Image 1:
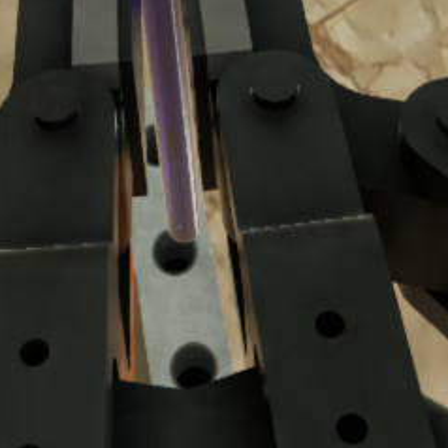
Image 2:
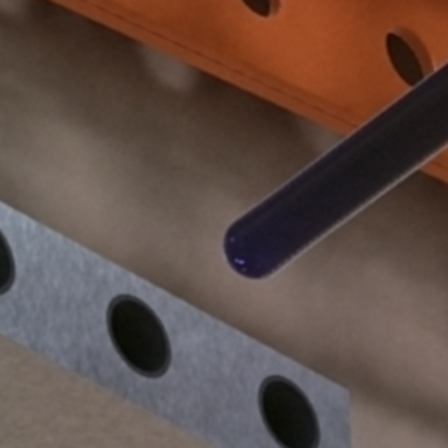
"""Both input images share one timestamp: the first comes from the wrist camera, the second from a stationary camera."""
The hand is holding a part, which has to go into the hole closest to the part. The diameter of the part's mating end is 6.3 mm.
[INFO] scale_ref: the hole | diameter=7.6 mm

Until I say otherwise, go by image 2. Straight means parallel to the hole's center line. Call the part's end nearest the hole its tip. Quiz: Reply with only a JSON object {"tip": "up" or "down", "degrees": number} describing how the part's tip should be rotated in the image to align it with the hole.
{"tip": "up", "degrees": 5.4}
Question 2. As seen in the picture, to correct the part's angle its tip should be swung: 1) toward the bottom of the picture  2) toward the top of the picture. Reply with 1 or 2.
2
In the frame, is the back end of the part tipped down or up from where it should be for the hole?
up
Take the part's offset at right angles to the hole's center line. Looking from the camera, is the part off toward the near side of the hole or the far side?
Far side
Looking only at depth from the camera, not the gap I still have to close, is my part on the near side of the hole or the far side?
It's on the far side.
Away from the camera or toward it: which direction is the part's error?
Away from the camera.
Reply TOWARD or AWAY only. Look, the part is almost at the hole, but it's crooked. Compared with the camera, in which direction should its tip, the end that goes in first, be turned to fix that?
TOWARD
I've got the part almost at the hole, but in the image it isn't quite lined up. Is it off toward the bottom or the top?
top
